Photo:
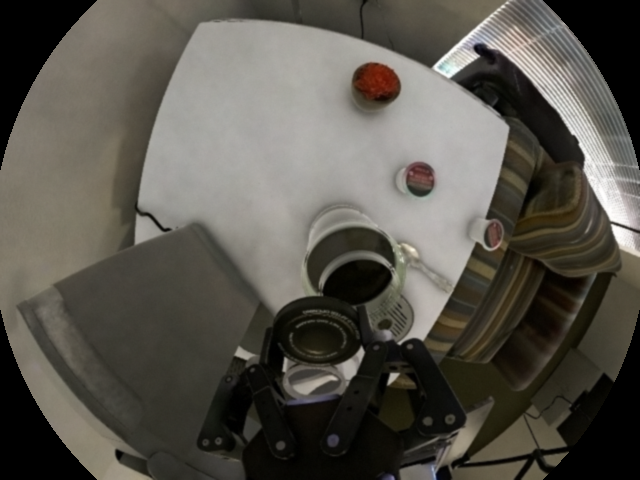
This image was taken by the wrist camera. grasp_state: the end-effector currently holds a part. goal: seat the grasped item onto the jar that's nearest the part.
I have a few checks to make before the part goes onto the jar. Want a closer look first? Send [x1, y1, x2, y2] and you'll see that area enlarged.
[230, 200, 480, 450]
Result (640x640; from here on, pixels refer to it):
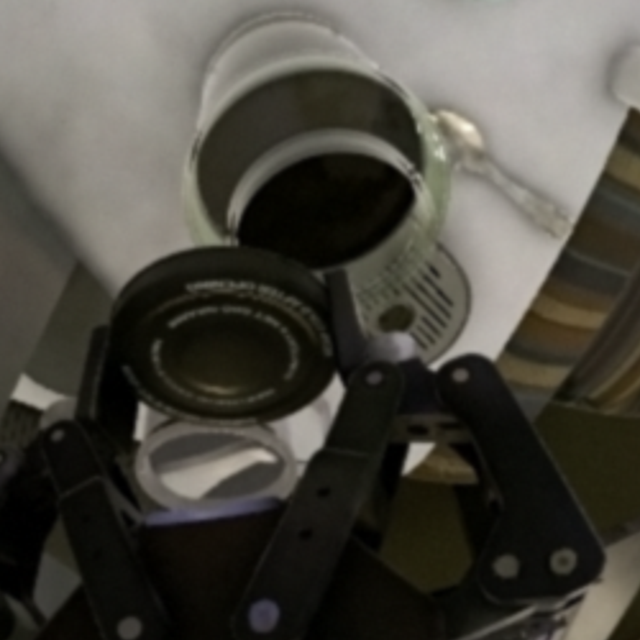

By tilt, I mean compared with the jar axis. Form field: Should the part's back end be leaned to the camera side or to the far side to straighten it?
The back end should be leaned 6° to the camera side.

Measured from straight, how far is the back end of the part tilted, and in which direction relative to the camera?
6°, away from the camera

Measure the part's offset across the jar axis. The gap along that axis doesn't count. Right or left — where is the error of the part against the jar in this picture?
Left

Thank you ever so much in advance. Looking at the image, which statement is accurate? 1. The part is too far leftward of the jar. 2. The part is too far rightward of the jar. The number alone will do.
1

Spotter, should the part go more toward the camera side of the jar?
Yes
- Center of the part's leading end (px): (225, 337)
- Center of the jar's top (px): (335, 246)
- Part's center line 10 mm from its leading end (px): (225, 361)
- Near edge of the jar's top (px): (328, 144)
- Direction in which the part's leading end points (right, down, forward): [0.01, -0.36, 0.93]
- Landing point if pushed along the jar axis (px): (226, 327)
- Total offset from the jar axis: 41 mm
